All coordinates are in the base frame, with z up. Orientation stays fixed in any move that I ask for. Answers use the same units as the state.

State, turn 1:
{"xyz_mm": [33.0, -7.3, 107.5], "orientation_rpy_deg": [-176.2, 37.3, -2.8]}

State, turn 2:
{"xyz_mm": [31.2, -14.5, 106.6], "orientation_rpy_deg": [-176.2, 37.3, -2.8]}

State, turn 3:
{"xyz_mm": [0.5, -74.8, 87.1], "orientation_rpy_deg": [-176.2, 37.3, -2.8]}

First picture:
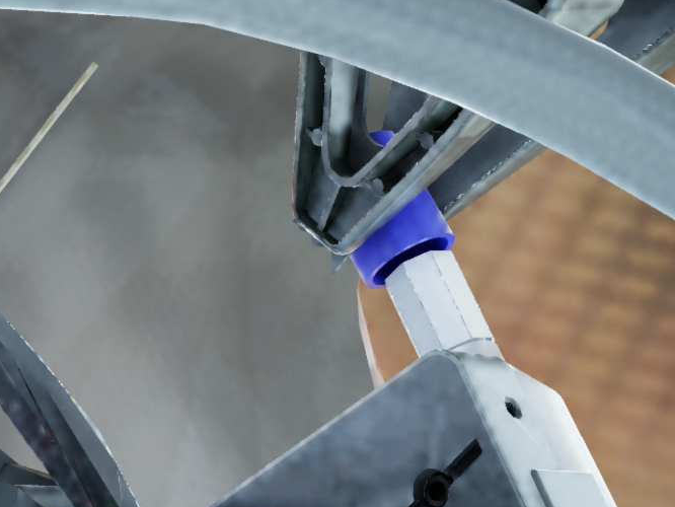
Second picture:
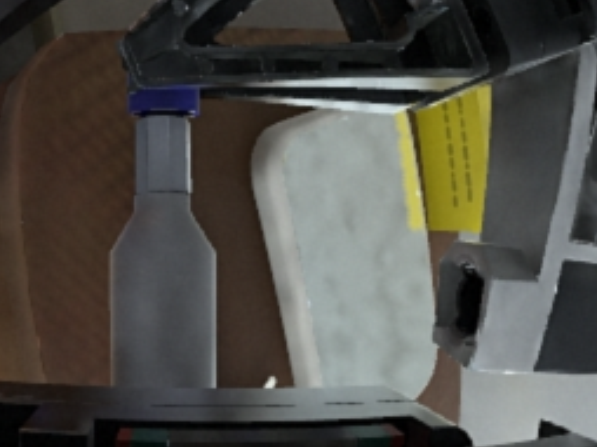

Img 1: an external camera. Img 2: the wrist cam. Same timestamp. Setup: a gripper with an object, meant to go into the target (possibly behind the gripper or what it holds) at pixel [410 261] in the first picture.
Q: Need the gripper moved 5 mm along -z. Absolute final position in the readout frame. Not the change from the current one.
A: [0.5, -74.8, 82.1]
